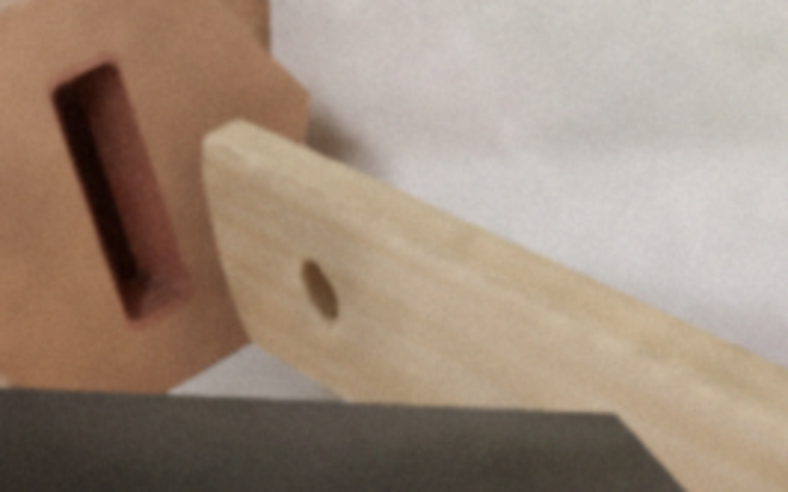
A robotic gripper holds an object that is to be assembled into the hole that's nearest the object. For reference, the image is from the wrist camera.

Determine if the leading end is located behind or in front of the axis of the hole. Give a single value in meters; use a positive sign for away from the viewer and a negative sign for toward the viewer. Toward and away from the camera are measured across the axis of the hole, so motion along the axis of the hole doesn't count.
0.007
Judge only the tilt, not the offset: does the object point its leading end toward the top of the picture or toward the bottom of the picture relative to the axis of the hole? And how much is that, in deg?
8° up
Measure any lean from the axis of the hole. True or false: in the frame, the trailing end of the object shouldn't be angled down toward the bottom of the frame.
True
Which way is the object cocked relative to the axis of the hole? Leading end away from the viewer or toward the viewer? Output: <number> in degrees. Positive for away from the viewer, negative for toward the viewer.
1
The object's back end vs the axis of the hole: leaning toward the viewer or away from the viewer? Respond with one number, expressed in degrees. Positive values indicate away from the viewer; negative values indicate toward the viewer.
-1
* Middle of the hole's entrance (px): [122, 194]
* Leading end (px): [232, 226]
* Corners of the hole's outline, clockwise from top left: [48, 89], [114, 57], [191, 291], [130, 326]
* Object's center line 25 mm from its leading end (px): [354, 289]
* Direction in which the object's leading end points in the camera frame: [-0.55, -0.28, 0.78]
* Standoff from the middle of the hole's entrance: 0.014 m
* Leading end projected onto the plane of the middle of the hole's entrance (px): [166, 209]
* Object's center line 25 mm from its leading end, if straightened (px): [366, 259]
